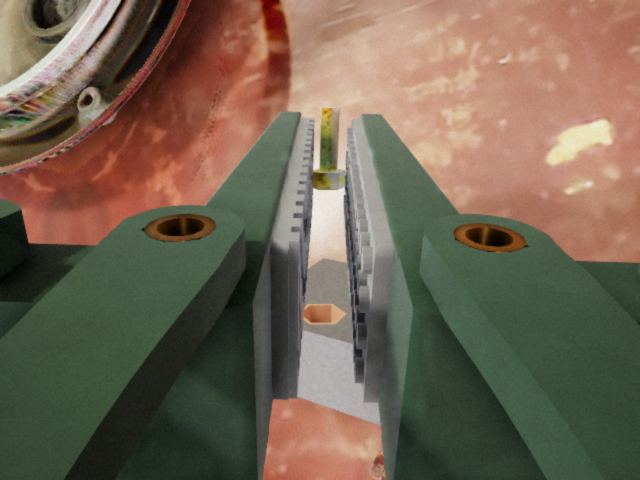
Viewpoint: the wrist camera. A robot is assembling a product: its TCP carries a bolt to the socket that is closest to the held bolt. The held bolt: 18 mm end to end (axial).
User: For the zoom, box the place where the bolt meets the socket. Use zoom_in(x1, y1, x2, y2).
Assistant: zoom_in(140, 50, 460, 370)
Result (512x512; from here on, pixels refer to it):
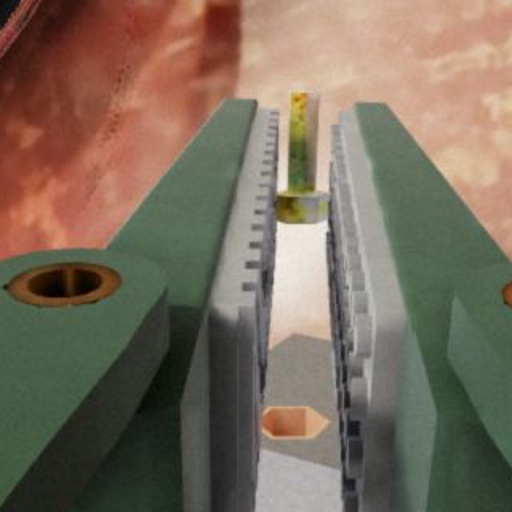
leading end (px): [300, 219]
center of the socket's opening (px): [290, 422]
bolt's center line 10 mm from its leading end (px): [299, 148]
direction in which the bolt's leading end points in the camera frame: [0.02, 0.96, 0.27]
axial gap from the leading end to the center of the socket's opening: 31 mm
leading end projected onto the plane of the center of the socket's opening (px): [302, 412]

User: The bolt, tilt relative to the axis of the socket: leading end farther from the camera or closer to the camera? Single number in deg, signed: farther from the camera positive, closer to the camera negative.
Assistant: -5

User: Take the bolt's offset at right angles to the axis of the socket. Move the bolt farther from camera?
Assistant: No

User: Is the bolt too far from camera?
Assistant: Yes

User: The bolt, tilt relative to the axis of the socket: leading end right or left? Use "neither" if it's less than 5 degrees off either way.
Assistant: neither
